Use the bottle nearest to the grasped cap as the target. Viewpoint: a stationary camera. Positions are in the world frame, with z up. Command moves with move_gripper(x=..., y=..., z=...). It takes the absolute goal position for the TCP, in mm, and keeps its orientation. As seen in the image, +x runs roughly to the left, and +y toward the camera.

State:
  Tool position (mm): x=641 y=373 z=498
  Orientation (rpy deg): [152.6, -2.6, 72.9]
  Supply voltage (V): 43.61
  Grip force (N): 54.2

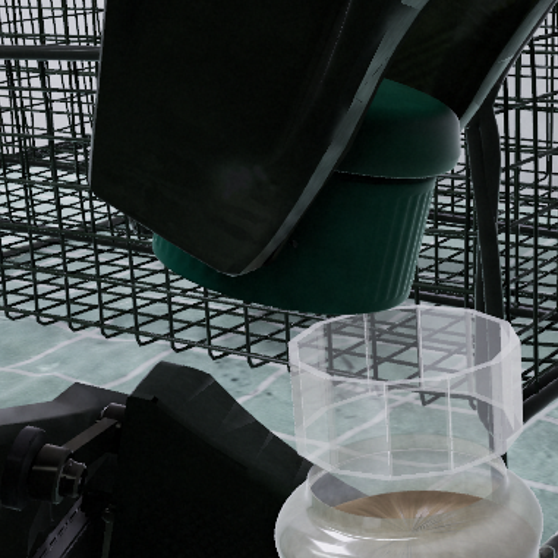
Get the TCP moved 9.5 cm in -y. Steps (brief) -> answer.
Now at x=641 y=373 z=498
Move by x=0 y=-95 z=0
x: 641 + 0 = 641
y: 373 - 95 = 278
z: 498 + 0 = 498
Answer: move_gripper(x=641, y=278, z=498)
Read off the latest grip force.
54.2 N
